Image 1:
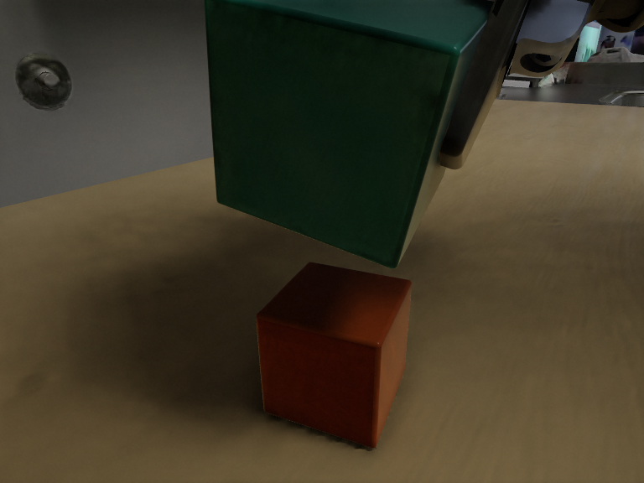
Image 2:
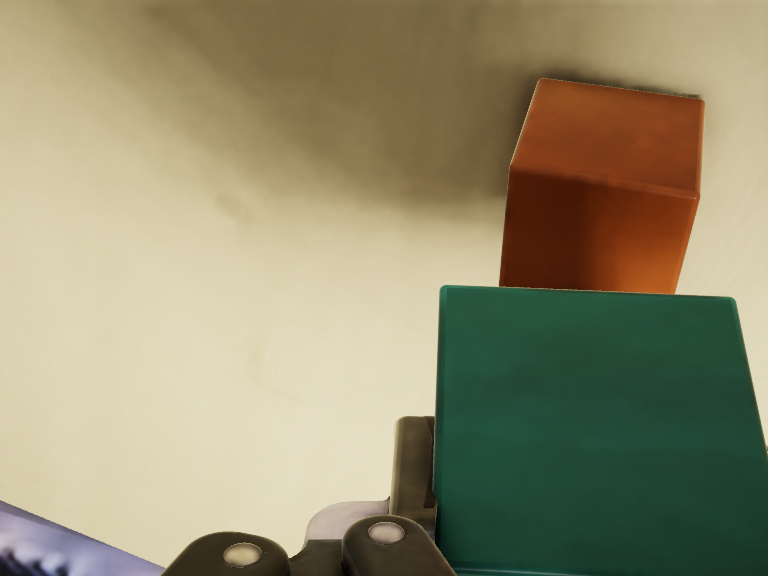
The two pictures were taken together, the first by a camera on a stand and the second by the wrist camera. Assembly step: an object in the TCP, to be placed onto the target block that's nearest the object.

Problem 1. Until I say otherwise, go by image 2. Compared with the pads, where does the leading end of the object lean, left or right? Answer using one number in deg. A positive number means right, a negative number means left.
2

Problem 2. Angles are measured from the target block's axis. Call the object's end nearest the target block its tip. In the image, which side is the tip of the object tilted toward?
Left

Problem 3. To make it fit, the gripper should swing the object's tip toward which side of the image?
Right

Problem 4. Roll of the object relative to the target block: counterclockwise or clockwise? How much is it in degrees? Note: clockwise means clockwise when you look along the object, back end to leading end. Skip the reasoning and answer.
clockwise, 1°

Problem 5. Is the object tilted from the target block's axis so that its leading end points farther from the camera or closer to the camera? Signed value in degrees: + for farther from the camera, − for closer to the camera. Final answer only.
-12
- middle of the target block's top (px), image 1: (338, 295)
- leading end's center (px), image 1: (338, 190)
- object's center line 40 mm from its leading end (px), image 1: (359, 45)
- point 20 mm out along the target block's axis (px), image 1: (338, 237)
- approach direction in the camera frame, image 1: [0.02, 0.91, 0.40]
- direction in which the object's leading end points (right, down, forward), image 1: [-0.09, 0.77, 0.63]
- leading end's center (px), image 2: (568, 362)
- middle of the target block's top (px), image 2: (590, 252)
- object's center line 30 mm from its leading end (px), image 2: (576, 510)
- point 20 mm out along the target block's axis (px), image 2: (578, 313)
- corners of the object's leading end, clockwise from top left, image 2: (439, 280), (739, 293), (671, 428), (433, 416)
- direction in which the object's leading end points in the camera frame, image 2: [0.07, -0.81, 0.59]
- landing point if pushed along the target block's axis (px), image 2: (590, 251)
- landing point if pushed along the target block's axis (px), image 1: (338, 294)

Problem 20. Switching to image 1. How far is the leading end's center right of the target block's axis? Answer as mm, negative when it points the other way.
0.1

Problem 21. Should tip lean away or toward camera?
toward
